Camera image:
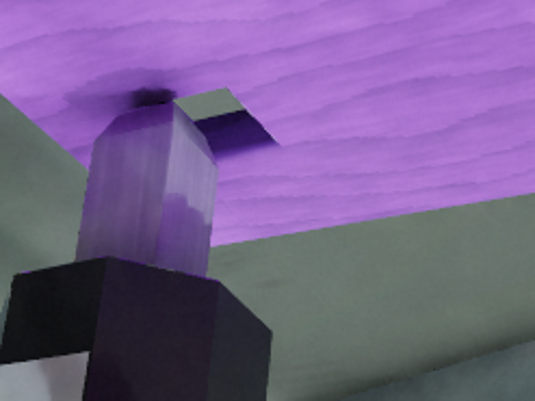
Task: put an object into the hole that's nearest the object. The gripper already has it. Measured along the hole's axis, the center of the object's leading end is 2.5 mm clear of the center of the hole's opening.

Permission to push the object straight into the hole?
Not yet. Tilt the object's rear end 2.4° to the far side, pivoting on its leading end. Shift the object 0.005 m right and 0.004 m to the far side. Then push it straight in.
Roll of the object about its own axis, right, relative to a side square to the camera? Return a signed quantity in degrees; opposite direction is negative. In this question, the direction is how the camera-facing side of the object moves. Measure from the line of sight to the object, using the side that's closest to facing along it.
-35.6
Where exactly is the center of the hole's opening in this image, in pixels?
(205, 129)
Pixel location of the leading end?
(161, 125)
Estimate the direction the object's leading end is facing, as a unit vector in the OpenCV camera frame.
[0.14, -0.89, 0.43]
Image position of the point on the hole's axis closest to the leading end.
(202, 149)
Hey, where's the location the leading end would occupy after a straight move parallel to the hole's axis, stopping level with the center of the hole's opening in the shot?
(164, 105)
